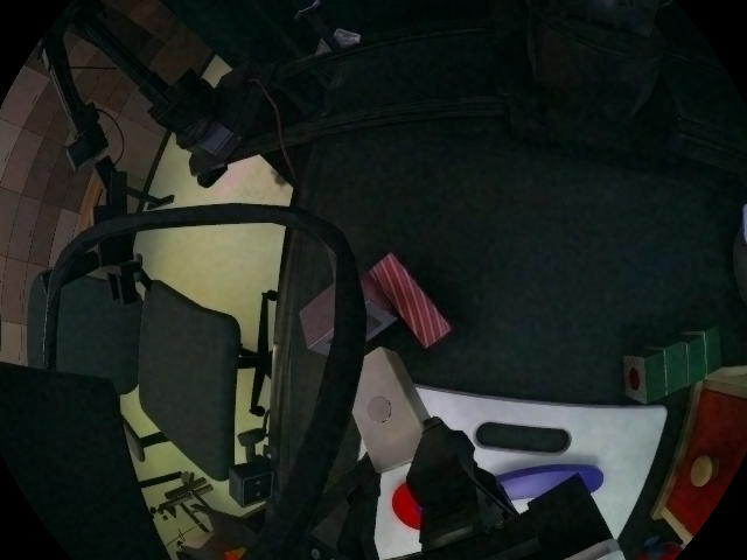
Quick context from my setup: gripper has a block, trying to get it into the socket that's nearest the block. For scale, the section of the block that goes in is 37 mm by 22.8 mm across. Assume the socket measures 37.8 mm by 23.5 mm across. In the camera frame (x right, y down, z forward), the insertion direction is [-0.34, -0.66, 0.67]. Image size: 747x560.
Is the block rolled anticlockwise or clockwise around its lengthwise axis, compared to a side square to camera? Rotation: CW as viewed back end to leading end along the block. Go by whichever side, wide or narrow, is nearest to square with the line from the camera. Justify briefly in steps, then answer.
Across its leading end, its midline runs from (347, 374) to (389, 348)
Square to the camera, that would run from (342, 371) to (392, 352)
So it's rolled about 25° anticlockwise
Answer: Anticlockwise
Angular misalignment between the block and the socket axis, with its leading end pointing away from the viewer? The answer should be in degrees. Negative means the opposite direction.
-4
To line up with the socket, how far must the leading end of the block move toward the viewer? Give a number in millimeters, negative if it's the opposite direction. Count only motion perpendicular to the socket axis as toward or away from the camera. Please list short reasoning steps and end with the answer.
Leading end at (367, 362), socket at (354, 332)
Gap along the axis ≈ 28.5 mm
Pushed straight in, it lands at (354, 329)
Its miss has a component of 3.4 px toward the viewer
Scale that way ≈ 0.78 px/mm
Offset = 3.4 / 0.78 = 4.4 mm
Answer: -4.4
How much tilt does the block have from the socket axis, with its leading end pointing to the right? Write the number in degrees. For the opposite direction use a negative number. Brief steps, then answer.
Leading end at (367, 362)
50 mm back along its center line: (397, 431)
If it were straight, that would be at (396, 430)
The difference has a component of 0.2 px to the right
At about 1.71 px/mm, that's 0.2 / 1.71 = 0.1 mm
Its back end leans asin(0.1 / 50) = 0° that way
Answer: 0
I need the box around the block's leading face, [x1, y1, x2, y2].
[337, 344, 397, 376]
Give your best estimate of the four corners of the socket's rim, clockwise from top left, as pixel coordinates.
(325, 342), (365, 312), (383, 323), (346, 350)
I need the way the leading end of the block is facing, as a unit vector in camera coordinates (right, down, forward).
[-0.35, -0.70, 0.62]
